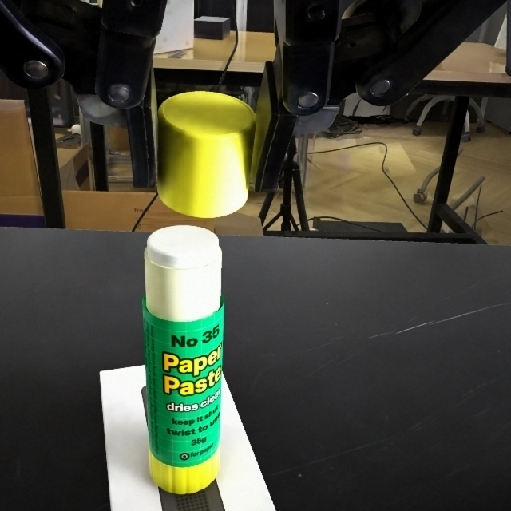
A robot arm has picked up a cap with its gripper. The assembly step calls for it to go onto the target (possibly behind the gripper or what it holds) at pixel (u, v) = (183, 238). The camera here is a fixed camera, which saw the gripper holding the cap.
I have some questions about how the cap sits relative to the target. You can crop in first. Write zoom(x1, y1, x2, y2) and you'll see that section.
zoom(50, 30, 330, 310)
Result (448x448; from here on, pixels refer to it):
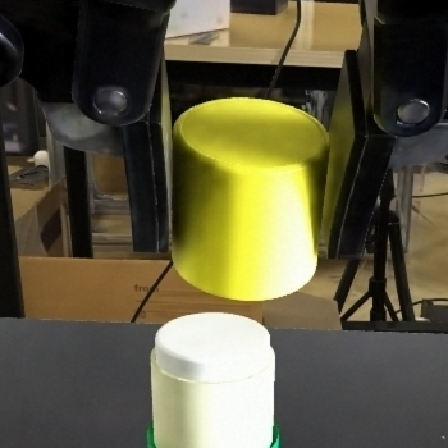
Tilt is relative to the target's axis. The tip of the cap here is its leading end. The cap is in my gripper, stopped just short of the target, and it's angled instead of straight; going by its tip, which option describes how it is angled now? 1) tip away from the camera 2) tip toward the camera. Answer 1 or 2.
1
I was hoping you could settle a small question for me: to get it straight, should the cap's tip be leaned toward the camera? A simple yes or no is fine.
Yes
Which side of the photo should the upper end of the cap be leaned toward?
The left.
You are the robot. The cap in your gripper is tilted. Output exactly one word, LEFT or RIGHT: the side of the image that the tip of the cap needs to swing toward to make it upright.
RIGHT
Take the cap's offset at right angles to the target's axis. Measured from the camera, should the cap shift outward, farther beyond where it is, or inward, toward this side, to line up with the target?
Inward
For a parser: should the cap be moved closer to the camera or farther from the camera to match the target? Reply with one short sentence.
It should be moved closer to the camera.
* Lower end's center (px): [244, 257]
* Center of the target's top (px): [212, 334]
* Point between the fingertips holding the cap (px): [247, 217]
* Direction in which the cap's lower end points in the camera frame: [-0.11, 0.75, 0.65]
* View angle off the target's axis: 65°
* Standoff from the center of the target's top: 17.2 mm
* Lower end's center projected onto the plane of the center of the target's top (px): [244, 331]
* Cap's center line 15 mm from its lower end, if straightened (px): [245, 187]
